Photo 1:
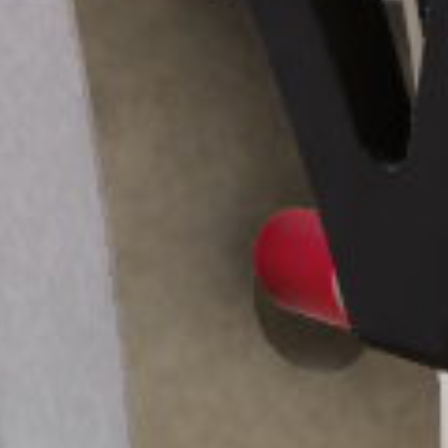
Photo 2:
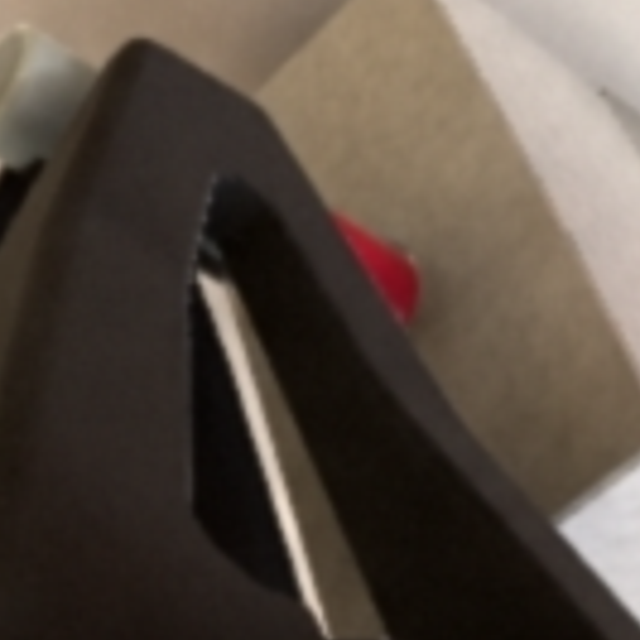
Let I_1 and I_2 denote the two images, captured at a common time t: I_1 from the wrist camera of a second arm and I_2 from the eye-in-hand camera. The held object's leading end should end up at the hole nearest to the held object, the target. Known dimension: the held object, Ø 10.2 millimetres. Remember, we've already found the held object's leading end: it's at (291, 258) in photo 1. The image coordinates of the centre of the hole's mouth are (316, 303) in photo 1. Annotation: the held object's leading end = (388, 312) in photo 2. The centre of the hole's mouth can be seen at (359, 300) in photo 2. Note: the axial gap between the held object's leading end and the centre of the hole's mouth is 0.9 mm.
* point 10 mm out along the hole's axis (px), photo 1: (373, 311)
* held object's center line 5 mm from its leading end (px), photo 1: (320, 265)
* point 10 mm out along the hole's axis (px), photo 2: (286, 261)
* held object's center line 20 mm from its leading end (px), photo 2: (225, 217)
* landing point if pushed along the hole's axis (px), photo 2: (395, 316)
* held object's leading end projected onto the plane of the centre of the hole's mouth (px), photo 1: (286, 258)
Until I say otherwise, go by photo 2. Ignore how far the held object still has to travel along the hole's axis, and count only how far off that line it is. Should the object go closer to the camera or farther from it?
Farther
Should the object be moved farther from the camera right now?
Yes
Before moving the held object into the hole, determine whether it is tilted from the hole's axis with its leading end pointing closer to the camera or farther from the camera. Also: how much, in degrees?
6 degrees closer
